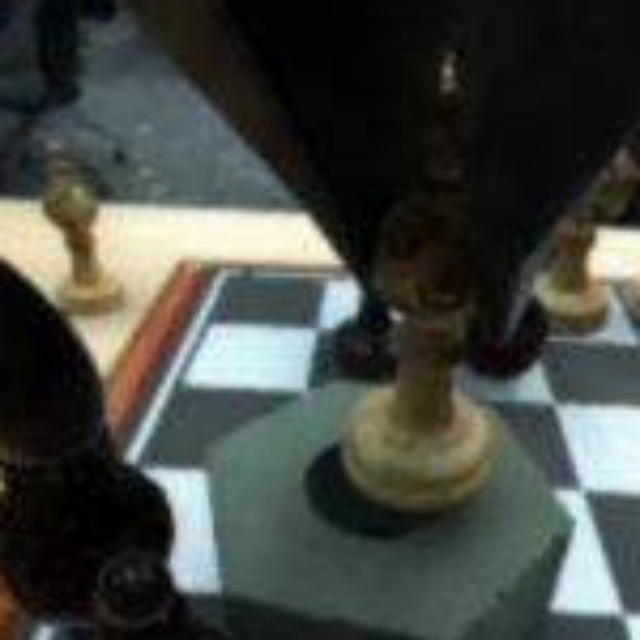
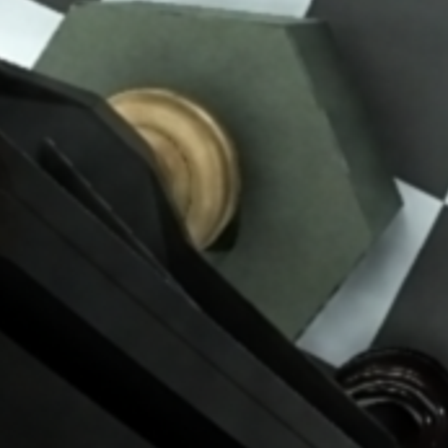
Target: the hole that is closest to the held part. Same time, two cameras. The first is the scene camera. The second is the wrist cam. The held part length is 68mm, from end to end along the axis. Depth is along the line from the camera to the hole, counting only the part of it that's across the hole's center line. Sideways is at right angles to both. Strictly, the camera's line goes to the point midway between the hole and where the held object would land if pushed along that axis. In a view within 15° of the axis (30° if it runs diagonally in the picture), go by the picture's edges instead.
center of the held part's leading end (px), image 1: [415, 463]
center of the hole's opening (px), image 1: [379, 482]
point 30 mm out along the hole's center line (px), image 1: [387, 353]
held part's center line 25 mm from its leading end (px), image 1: [428, 354]
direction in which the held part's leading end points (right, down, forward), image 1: [-0.04, 0.81, 0.58]
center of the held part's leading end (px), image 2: [161, 172]
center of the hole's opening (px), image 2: [158, 204]
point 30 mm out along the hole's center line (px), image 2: [87, 240]
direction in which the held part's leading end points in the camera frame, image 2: [0.30, -0.12, 0.95]
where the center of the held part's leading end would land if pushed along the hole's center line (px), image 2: [170, 168]
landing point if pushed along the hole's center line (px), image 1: [414, 481]
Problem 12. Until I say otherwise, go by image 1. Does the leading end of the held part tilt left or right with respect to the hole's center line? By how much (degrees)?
1° left
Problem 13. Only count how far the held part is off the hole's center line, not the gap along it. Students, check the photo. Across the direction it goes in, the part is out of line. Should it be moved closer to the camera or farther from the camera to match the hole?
Closer
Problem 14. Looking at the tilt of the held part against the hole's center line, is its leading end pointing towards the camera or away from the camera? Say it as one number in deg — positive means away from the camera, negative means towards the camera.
0
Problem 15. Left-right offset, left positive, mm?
-6.7 mm
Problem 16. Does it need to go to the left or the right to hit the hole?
left
